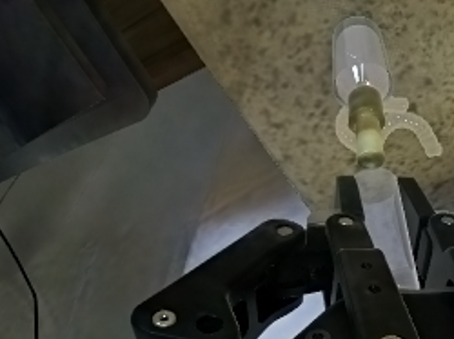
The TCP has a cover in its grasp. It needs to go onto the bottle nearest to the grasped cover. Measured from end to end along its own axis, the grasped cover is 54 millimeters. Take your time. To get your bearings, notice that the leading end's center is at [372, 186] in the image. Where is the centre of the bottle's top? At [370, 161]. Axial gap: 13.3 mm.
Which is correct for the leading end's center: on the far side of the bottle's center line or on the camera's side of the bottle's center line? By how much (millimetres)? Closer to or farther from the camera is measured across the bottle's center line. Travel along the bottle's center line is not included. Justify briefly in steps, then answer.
Leading end at [372, 186], bottle at [370, 161]
Gap along the axis ≈ 13.3 mm
Pushed straight on, it lands at [370, 164]
Its miss has a component of 3.2 px away from the camera
Scale that way ≈ 1.69 px/mm
Offset = 3.2 / 1.69 = 1.9 mm
So: 1.9 mm to the far side
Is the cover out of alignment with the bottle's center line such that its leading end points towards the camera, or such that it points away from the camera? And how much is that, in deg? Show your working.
If it were straight, the cover would be seen about 45° from end-on
It's seen about 45° from end-on
Its tail end leans 45 - 45 = 0°
So: 0°
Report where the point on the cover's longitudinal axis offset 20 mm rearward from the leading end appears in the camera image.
[378, 222]
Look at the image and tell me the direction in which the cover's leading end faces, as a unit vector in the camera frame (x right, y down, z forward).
[0.00, -0.61, 0.79]
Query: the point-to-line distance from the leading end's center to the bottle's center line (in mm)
1.9
